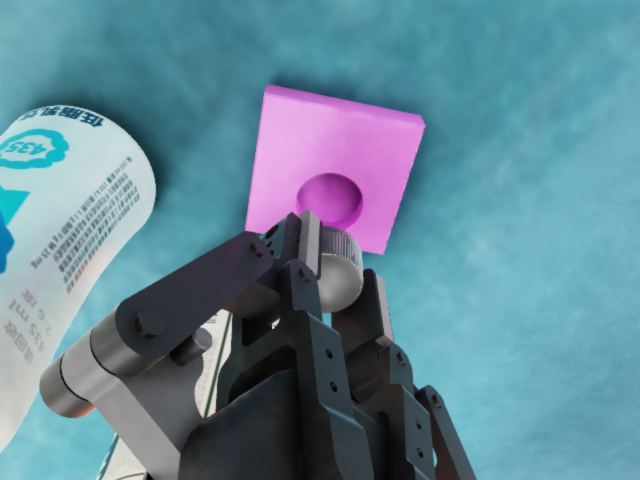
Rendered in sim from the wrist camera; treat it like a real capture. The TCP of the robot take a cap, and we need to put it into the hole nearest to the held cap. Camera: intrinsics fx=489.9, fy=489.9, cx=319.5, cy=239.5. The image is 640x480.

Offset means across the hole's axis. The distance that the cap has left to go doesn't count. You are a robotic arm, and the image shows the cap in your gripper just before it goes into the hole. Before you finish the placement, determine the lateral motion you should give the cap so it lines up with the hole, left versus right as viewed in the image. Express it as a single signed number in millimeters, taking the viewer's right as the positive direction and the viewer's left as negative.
+3 mm
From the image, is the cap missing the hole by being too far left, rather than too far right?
Yes
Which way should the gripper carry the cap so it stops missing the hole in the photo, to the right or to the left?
It should carry it to the right.
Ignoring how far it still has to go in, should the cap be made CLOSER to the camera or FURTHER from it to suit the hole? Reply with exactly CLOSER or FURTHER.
CLOSER
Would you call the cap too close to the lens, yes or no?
No
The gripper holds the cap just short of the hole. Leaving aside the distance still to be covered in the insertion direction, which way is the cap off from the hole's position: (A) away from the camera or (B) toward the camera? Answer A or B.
A
